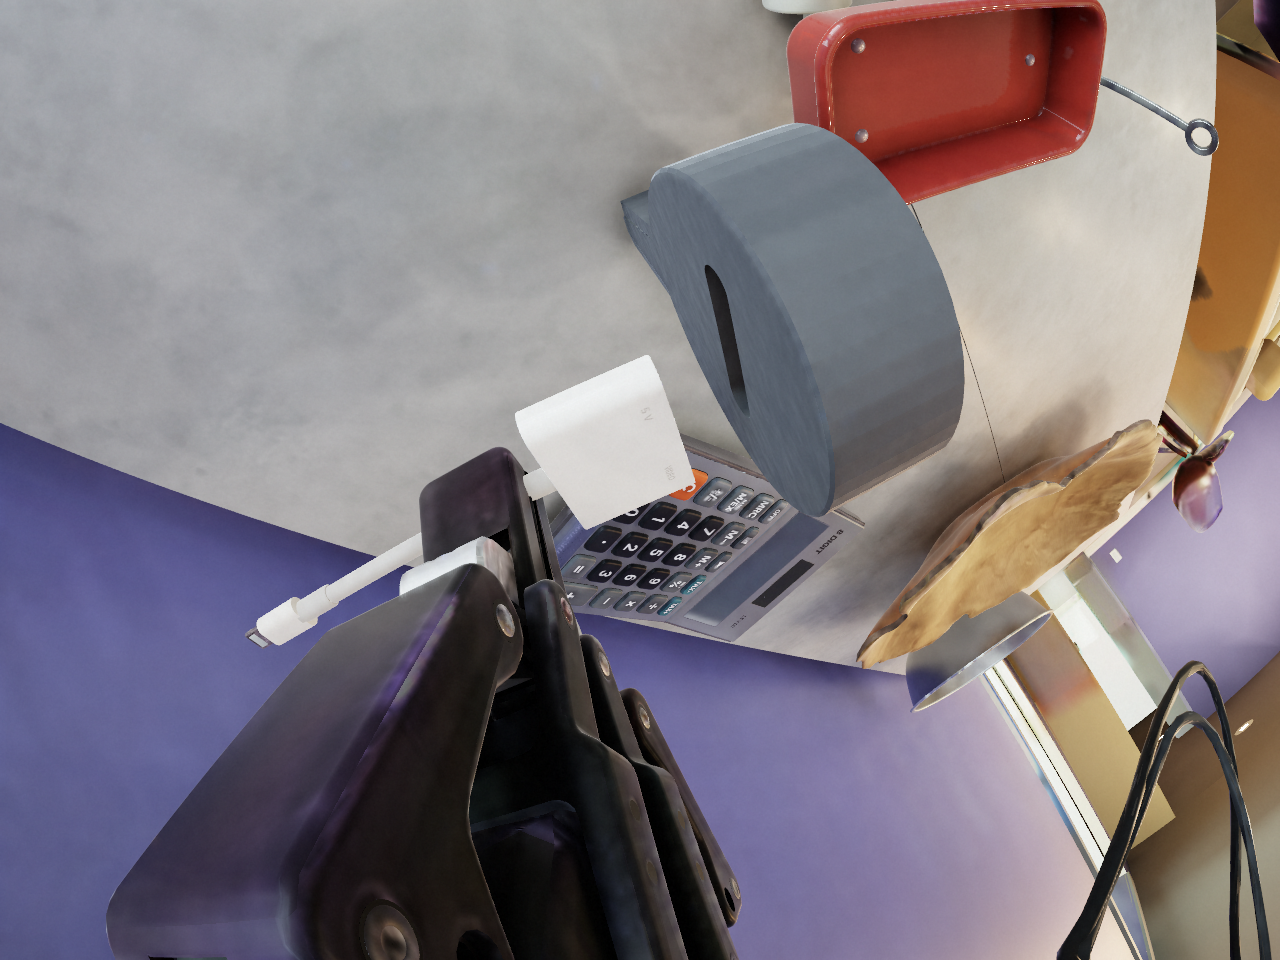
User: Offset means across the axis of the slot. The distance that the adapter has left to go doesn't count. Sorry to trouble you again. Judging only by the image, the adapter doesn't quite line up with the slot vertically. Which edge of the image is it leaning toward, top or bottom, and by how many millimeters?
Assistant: Bottom, 9.0 mm
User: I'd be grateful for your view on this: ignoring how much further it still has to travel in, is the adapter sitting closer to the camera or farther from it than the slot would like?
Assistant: farther
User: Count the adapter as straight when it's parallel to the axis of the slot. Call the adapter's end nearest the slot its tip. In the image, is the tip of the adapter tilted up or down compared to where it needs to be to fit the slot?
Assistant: down
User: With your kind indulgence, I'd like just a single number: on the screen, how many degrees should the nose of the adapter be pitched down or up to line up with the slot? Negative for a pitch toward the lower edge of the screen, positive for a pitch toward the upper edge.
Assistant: +2.2°
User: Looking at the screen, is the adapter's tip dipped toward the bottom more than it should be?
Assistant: Yes
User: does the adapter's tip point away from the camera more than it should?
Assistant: no
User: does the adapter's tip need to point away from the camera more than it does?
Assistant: yes
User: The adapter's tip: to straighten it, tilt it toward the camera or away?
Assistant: Away, by 3.0°.
